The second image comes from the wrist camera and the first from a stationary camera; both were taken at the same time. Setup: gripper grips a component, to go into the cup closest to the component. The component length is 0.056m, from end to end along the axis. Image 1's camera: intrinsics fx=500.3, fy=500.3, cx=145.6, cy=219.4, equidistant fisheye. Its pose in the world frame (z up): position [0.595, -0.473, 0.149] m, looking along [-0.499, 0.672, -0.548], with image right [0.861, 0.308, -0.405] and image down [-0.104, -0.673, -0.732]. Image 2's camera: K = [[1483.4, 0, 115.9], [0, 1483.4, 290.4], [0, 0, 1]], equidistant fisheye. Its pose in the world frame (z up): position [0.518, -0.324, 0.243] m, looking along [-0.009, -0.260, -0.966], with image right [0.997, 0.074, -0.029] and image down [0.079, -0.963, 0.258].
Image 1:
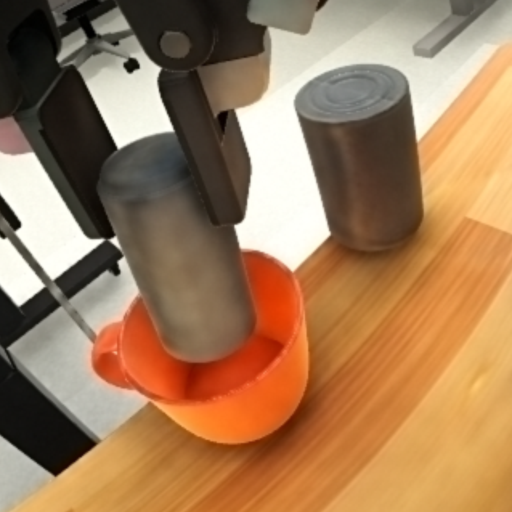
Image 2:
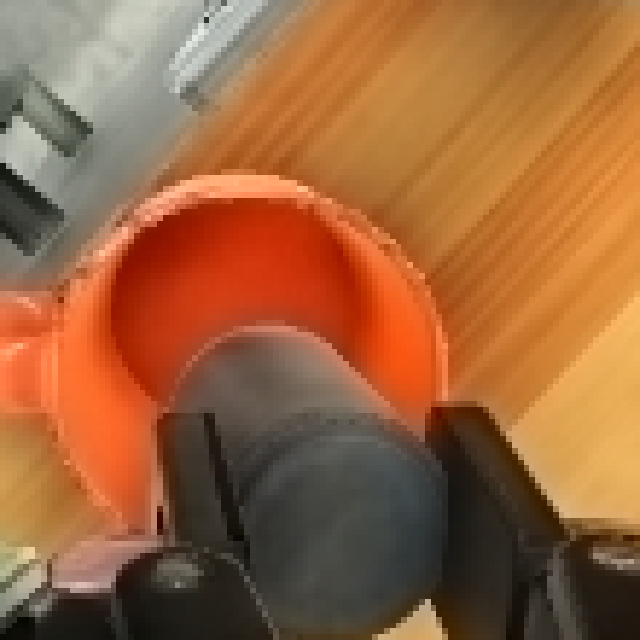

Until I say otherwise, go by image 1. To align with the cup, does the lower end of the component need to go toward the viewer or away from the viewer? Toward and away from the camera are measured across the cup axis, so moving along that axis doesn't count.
away
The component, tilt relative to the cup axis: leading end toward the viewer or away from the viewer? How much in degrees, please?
toward, 2.7 degrees
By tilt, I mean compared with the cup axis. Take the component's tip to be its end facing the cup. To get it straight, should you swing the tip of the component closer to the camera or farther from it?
farther
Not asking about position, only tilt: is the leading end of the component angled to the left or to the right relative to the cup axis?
left
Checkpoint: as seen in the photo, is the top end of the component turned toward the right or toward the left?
right
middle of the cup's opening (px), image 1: [205, 317]
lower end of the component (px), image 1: [208, 325]
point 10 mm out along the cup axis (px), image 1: [193, 296]
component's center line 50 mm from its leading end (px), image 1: [156, 173]
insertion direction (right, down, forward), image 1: [0.41, 0.73, 0.55]
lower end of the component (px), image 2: [265, 419]
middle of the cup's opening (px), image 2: [247, 384]
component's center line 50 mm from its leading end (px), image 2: [331, 528]
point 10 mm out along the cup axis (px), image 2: [251, 408]
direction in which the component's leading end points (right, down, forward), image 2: [-0.05, -0.16, 0.99]
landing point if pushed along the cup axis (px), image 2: [264, 415]
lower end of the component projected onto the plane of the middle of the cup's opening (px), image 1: [210, 329]
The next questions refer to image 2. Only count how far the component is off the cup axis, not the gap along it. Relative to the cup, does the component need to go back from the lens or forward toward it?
Forward toward the lens, 5.1 mm.
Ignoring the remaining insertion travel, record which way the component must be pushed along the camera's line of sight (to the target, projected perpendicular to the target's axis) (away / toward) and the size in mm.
Toward, 5.1 mm
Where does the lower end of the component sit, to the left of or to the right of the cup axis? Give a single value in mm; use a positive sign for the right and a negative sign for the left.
1.6
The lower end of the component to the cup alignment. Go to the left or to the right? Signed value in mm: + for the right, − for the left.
-1.6
